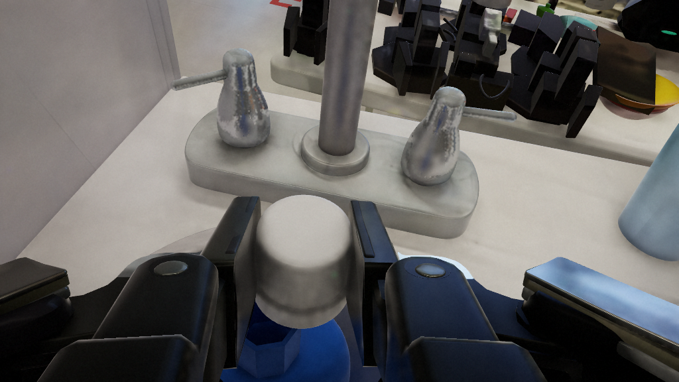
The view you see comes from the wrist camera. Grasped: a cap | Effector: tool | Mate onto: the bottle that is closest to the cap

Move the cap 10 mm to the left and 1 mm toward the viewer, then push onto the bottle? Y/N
Yes. It's already straight, so go ahead.
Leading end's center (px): (301, 283)
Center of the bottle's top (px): (265, 316)
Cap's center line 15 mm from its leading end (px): (304, 248)
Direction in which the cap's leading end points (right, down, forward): [-0.10, 0.69, 0.72]
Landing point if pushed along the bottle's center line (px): (300, 310)
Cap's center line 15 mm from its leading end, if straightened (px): (304, 248)
